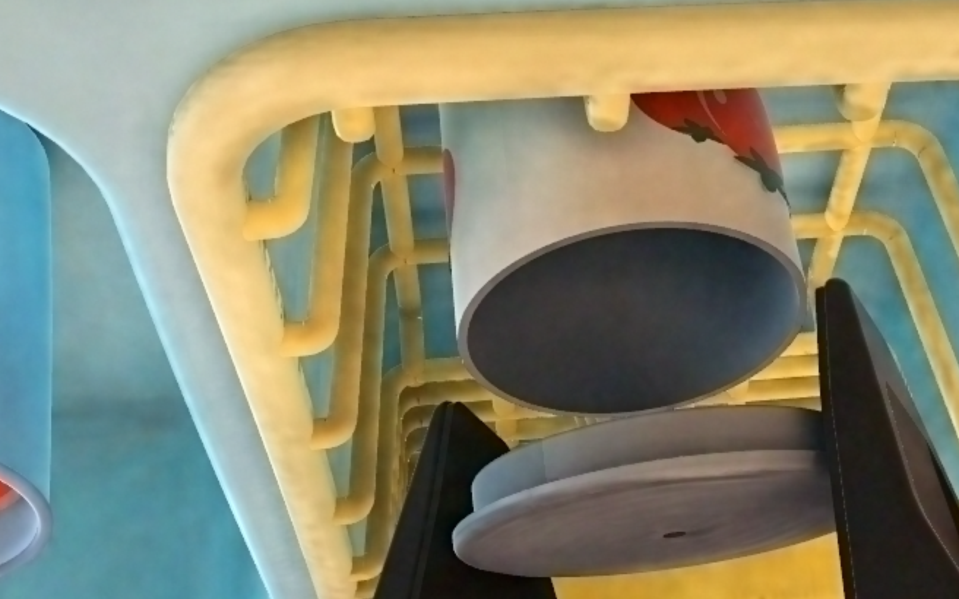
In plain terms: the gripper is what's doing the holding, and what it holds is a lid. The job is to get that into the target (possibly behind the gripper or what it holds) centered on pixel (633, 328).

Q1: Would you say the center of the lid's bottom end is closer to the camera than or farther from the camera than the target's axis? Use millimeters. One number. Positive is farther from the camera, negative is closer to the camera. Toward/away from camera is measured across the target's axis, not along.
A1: -13.6

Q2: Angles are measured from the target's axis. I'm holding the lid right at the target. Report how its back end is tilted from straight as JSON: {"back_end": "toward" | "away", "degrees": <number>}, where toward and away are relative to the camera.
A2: {"back_end": "away", "degrees": 13}

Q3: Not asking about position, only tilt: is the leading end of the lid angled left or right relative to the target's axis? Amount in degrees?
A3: 1° right

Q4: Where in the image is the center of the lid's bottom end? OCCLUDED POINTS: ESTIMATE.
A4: [664, 465]

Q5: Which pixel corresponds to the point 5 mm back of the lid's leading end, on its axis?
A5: [671, 510]

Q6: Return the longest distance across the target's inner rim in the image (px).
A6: 334

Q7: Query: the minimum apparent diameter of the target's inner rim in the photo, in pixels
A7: 184

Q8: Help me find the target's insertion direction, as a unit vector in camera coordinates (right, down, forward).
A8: [-0.13, -0.84, 0.53]

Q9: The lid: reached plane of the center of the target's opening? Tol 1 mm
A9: No

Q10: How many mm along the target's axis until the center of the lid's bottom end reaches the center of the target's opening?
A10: 26.8 mm

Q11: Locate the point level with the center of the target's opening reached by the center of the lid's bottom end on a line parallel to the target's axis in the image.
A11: [631, 264]

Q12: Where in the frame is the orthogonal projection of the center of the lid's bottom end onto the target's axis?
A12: [665, 520]

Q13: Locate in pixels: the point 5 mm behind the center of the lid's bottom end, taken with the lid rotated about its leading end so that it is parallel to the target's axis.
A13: [671, 507]
